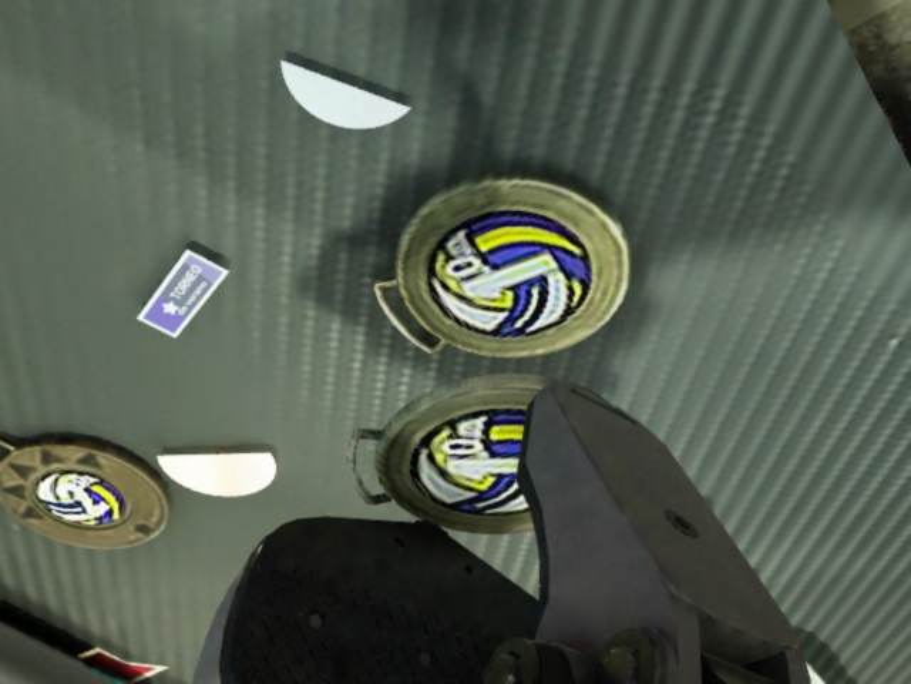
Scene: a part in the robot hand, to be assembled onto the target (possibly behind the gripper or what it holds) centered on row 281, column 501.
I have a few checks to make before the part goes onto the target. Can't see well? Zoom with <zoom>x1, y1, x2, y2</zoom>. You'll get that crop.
<zoom>220, 80, 780, 640</zoom>
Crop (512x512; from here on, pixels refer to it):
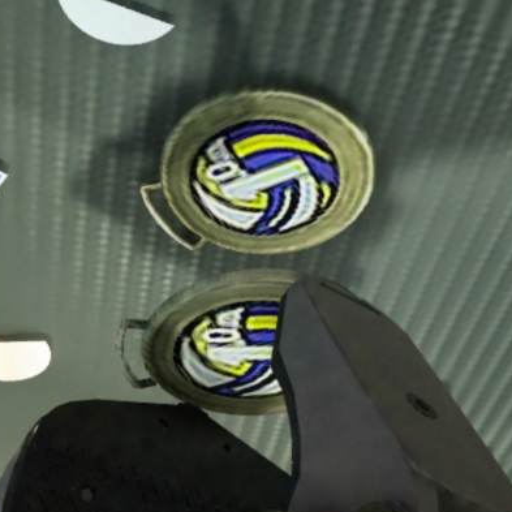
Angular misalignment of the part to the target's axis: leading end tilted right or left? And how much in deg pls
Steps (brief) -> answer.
Leading end at [245, 344]
10 mm back along its center line: [248, 394]
If it were straight, that would be at [245, 392]
The difference has a component of 3.8 px right
At about 6.22 px/mm, that's 3.8 / 6.22 = 0.6 mm
Its tail end leans asin(0.6 / 10) = 3° that way, so its leading end points left
So: Left, 3°
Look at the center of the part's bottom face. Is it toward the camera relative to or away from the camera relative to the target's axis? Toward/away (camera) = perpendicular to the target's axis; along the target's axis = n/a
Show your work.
Leading end at [245, 344], target at [257, 184]
Gap along the axis ≈ 29.6 mm
Pushed straight on, it lands at [247, 224]
Its miss has a component of 40.1 px away from the camera
Scale that way ≈ 3.97 px/mm
Offset = 40.1 / 3.97 = 10.1 mm
So: Away
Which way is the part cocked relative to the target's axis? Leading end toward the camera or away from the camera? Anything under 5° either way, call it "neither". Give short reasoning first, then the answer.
If it were straight, the part would be seen about 51° from end-on
It's seen about 54° from end-on
Its tail end leans 54 - 51 = 3° away from the camera, so its leading end points toward the camera
So: neither
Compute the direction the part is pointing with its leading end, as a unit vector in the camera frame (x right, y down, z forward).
[-0.03, -0.73, 0.68]
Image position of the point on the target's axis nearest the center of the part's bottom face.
[256, 304]
